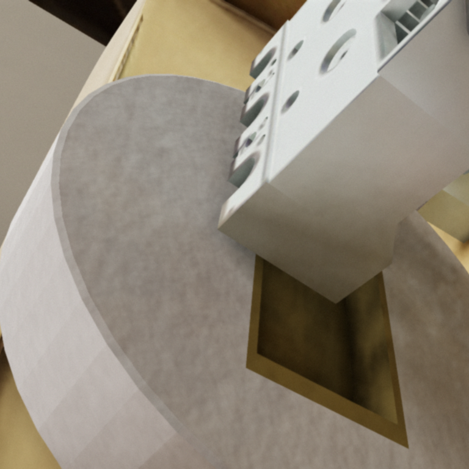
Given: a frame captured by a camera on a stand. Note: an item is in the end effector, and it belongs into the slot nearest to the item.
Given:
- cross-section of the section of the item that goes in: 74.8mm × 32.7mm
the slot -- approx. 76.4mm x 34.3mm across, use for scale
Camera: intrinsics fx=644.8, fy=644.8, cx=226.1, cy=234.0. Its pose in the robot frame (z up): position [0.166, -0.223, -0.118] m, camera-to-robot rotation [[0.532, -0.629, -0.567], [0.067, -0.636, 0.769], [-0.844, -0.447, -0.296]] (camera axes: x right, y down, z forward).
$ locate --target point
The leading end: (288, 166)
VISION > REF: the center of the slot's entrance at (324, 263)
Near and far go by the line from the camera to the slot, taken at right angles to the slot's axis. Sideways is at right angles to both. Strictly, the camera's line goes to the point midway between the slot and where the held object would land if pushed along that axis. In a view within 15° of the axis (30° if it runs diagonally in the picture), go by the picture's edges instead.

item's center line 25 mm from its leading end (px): (356, 100)
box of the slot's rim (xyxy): [256, 147, 398, 424]
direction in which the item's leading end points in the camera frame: [-0.58, 0.55, 0.59]
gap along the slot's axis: 5.3 mm
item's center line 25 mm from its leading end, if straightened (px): (350, 92)
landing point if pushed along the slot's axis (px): (276, 180)
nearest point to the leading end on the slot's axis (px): (338, 249)
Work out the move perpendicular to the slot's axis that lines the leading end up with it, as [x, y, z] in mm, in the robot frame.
[0.3, -23.5, -14.1]
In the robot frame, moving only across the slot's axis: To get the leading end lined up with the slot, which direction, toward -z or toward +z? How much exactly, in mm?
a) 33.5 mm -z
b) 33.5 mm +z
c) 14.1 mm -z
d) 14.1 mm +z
c
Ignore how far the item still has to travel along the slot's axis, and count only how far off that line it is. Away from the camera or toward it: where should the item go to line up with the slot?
Toward it
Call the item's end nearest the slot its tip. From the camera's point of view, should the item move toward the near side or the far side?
Toward the near side.
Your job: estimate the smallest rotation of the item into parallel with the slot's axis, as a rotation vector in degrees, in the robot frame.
[0, -4, 5]
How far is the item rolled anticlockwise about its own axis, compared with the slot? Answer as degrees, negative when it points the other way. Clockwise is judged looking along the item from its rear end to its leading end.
+1
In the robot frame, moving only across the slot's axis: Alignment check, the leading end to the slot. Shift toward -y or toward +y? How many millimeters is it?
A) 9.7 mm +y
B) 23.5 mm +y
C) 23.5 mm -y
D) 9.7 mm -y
C
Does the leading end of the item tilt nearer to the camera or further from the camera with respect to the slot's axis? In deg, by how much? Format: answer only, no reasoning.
2 degrees further
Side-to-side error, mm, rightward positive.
-22.9 mm
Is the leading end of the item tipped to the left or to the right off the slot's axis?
left
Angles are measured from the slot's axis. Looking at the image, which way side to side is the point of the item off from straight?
Left
